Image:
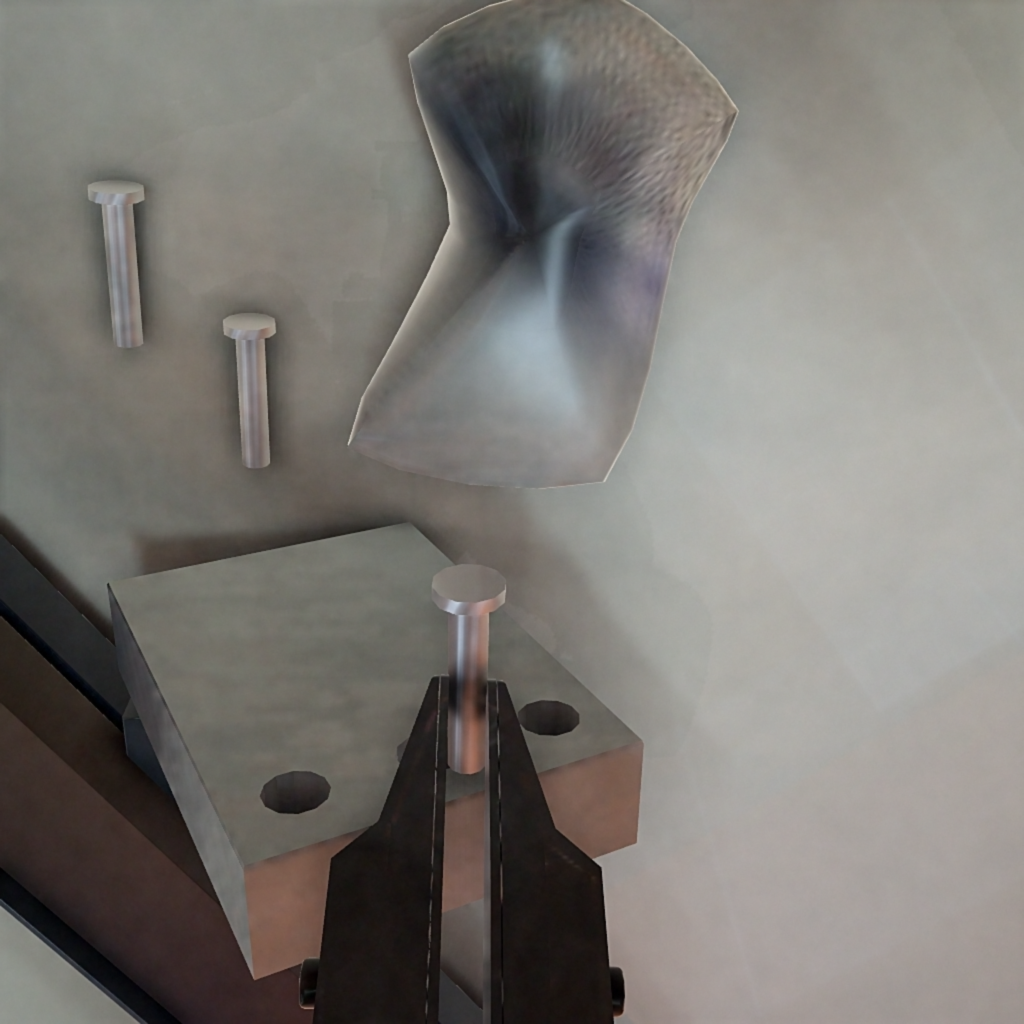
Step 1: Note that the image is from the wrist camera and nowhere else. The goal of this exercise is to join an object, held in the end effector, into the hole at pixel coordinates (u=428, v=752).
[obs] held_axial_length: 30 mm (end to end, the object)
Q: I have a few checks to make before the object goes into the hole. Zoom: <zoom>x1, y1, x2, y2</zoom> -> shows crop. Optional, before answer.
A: <zoom>280, 480, 650, 850</zoom>
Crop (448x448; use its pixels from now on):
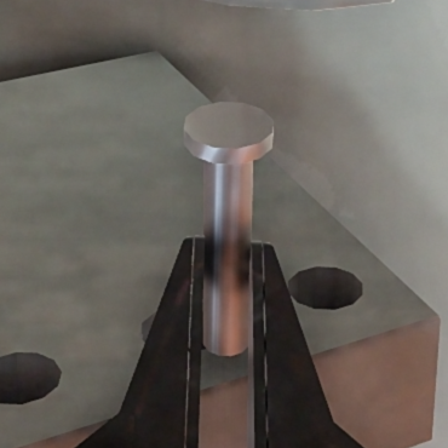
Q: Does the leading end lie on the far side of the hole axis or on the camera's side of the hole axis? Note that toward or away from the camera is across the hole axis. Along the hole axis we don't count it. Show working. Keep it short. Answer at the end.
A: Leading end at (226, 340), hole at (179, 330)
Gap along the axis ≈ 2.4 mm
Pushed straight in, it lands at (226, 357)
Its miss has a component of 28.4 px towards the camera
Scale that way ≈ 4.97 px/mm
Offset = 28.4 / 4.97 = 5.7 mm
=> camera's side
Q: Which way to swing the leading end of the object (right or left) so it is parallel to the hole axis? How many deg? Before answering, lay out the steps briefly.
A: Leading end at (226, 340)
30 mm back along its center line: (228, 124)
If it were straight, that would be at (226, 116)
The difference has a component of 2.5 px right
At about 9.12 px/mm, that's 2.5 / 9.12 = 0.3 mm
Its tail end leans asin(0.3 / 30) = 1° that way, so its leading end points left
=> 1 deg right
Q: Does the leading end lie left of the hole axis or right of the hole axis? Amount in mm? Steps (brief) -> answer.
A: Leading end at (226, 340), hole at (179, 330)
Gap along the axis ≈ 2.4 mm
Pushed straight in, it lands at (226, 357)
Its miss has a component of 46.3 px right
Scale that way ≈ 8.27 px/mm
Offset = 46.3 / 8.27 = 5.6 mm
=> 5.6 mm right
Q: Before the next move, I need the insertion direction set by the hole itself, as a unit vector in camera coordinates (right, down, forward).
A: [-0.01, 0.91, 0.41]
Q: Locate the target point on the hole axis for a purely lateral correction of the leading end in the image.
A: (179, 313)
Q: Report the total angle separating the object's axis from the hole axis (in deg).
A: 4
